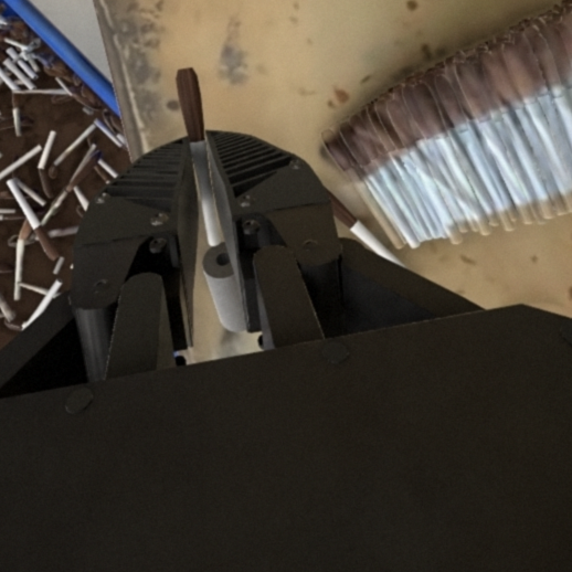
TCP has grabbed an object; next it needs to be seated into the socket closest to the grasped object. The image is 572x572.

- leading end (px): (214,242)
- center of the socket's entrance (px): (223,259)
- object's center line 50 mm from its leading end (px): (192,113)
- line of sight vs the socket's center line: 41 degrees
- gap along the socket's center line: 10.8 mm
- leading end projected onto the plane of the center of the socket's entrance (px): (220,262)
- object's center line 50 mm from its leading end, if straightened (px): (180,131)

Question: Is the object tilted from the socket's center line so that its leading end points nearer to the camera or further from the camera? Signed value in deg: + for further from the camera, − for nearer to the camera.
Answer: -13

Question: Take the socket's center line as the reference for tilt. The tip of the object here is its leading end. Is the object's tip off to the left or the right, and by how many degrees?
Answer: The left, 6°

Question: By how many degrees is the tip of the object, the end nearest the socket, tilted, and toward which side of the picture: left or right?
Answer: 6° to the left

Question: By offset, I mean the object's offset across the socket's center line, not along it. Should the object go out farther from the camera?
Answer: Yes
